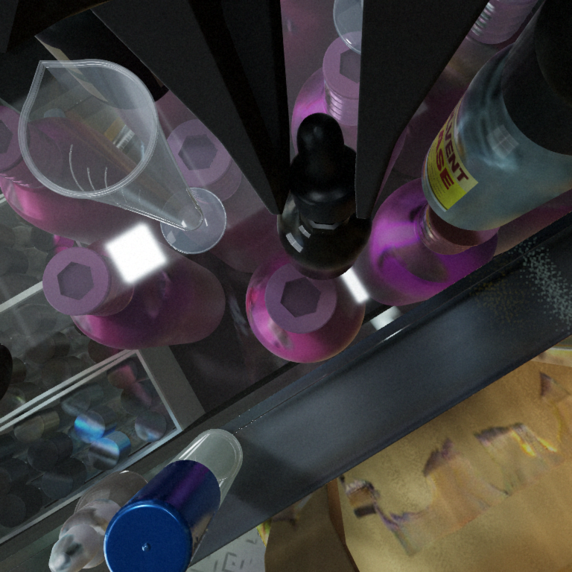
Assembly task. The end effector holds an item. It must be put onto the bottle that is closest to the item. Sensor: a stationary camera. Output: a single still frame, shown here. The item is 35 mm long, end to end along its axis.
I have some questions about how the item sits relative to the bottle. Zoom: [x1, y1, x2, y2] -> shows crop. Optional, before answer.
[210, 80, 400, 270]
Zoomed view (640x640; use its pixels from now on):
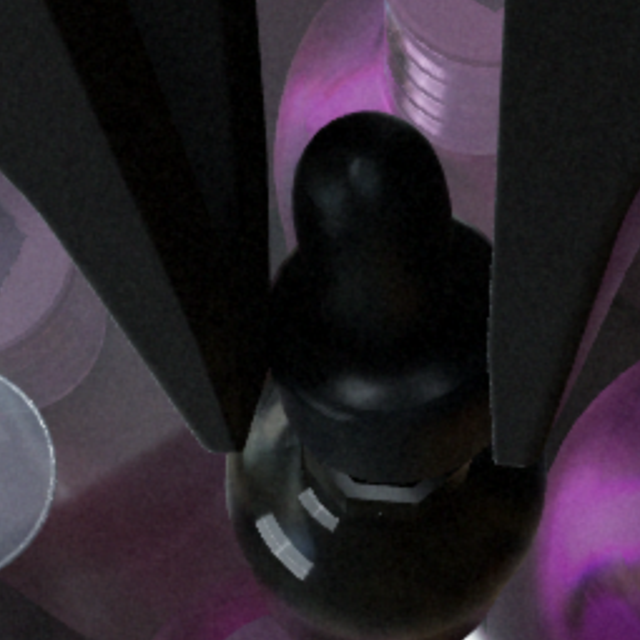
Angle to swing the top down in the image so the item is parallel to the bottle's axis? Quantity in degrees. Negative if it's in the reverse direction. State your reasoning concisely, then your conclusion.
Bottom at [399, 377]
30 mm back along its center line: [367, 190]
If it were straight, that would be at [411, 266]
The difference has a component of 81.4 px up in the image
At about 13.18 px/mm, that's 81.4 / 13.18 = 6.2 mm
Its top leans asin(6.2 / 30) = 12° that way, so its bottom points down in the image
Answer: 12
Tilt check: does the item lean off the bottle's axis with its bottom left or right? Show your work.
Bottom at [399, 377]
30 mm back along its center line: [367, 190]
If it were straight, that would be at [411, 266]
The difference has a component of 42.6 px left
At about 13.63 px/mm, that's 42.6 / 13.63 = 3.1 mm
Its top leans asin(3.1 / 30) = 6° that way, so its bottom points right
Answer: right
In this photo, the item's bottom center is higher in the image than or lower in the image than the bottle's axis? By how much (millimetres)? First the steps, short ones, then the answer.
Bottom at [399, 377], bottle at [390, 417]
Gap along the axis ≈ 6.3 mm
Pushed straight on, it lands at [397, 395]
Its miss has a component of 22.4 px up in the image
Scale that way ≈ 10.33 px/mm
Offset = 22.4 / 10.33 = 2.2 mm
Answer: higher, 2.2 mm
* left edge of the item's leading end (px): [280, 385]
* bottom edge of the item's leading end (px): [398, 488]
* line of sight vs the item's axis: 28°
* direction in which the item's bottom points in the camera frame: [0.16, 0.28, 0.95]
